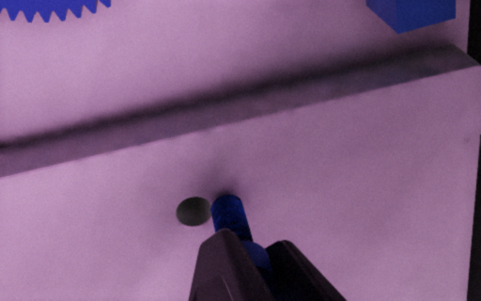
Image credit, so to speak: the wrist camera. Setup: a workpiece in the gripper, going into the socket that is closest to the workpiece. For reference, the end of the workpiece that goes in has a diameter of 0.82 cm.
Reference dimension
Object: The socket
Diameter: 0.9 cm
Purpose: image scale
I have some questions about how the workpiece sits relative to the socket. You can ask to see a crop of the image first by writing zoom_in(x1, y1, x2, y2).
zoom_in(140, 130, 300, 290)
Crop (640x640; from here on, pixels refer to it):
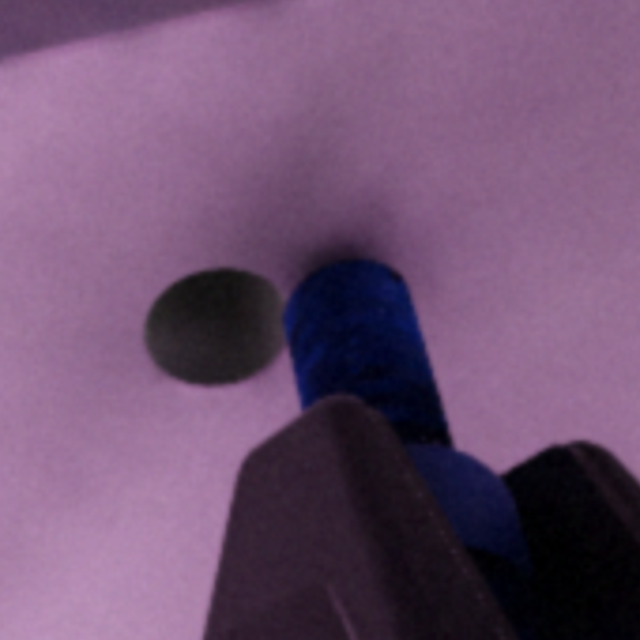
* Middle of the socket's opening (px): (218, 330)
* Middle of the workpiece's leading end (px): (346, 307)
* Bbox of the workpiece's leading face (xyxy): [281, 254, 411, 359]
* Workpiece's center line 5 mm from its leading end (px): (358, 357)
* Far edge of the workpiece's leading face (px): (355, 357)
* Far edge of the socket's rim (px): (230, 384)
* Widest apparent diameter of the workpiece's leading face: 131 px
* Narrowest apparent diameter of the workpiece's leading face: 102 px
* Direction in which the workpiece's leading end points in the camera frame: [-0.16, -0.53, 0.83]
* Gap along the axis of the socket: 0.0010 m
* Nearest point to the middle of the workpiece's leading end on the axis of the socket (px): (220, 340)
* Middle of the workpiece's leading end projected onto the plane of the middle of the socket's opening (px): (344, 297)
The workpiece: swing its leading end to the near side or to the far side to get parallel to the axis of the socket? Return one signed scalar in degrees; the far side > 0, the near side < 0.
0
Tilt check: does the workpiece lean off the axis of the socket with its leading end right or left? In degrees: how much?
0°
